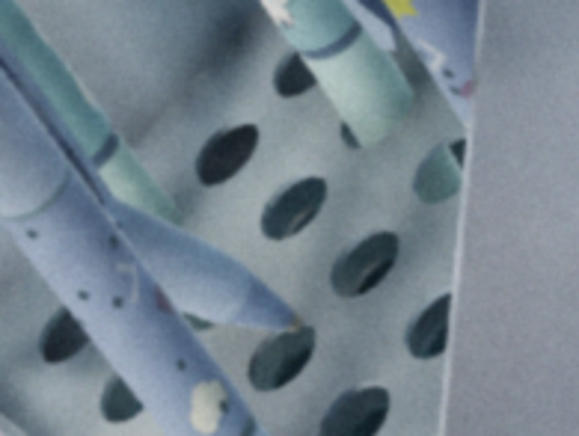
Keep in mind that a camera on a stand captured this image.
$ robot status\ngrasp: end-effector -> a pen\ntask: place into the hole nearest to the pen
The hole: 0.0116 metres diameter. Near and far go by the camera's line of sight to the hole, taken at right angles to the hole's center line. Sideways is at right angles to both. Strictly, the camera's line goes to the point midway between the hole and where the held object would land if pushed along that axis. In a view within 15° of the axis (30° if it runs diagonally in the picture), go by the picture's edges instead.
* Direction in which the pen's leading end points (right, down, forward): [0.70, 0.34, 0.63]
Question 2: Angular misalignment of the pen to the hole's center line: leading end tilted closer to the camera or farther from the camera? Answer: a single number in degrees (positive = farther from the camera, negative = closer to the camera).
6.8
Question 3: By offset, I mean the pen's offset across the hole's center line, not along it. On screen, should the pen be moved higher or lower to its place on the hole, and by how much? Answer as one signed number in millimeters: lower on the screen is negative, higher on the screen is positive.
-4.6 mm
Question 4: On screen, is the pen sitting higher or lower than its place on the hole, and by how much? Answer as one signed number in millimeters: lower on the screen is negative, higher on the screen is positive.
+4.6 mm
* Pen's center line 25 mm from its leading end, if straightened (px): (181, 219)
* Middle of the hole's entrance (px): (282, 356)
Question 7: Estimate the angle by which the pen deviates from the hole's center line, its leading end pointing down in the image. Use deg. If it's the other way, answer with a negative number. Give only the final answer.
-13.2
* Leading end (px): (296, 323)
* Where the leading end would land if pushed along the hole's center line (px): (299, 327)
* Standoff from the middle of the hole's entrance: 0.8 mm
